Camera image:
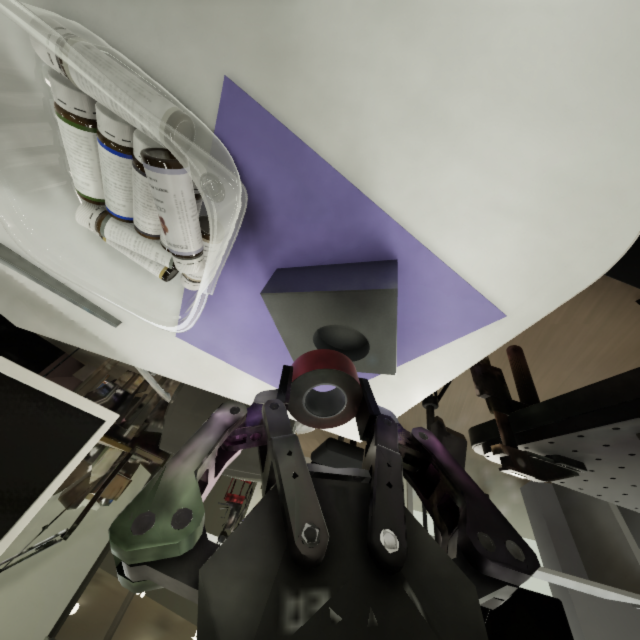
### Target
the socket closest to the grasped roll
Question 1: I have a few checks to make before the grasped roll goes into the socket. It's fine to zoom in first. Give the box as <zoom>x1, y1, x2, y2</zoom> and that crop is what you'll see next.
<zoom>240, 240, 430, 430</zoom>
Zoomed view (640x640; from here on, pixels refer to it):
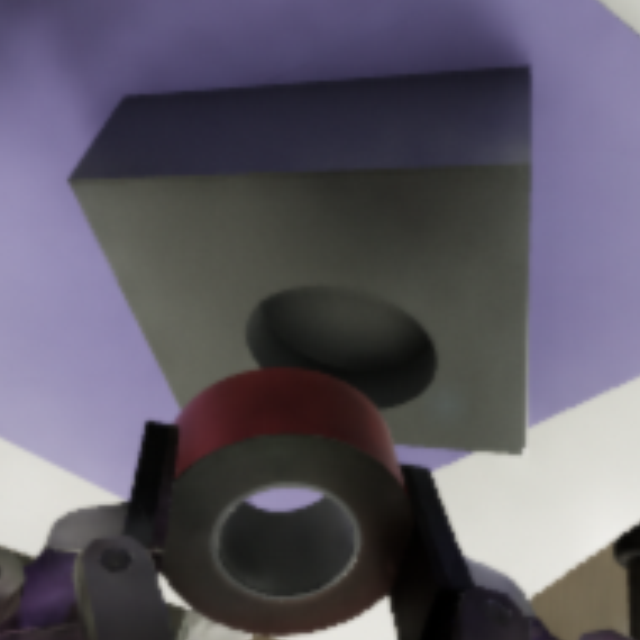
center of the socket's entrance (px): (338, 353)
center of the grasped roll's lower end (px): (278, 464)
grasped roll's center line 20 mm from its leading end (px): (283, 527)
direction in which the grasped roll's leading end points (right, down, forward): [-0.04, -0.40, 0.92]
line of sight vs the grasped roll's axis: 38°
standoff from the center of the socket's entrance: 43.0 mm
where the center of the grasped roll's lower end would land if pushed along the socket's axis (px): (315, 322)
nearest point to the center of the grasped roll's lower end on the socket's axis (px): (307, 494)
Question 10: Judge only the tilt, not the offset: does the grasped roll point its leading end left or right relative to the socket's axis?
left
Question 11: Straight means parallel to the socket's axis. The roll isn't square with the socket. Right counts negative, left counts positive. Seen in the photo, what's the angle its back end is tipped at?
-12°
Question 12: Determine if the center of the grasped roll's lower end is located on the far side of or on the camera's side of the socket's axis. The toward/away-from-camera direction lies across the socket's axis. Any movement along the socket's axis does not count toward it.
camera's side
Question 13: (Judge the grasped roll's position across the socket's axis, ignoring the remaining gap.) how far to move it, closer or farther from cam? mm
farther, 10.1 mm
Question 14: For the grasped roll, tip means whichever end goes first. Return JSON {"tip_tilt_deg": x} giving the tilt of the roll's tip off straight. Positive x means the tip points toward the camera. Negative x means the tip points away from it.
{"tip_tilt_deg": -24}
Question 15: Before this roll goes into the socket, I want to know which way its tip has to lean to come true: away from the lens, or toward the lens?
Toward the lens
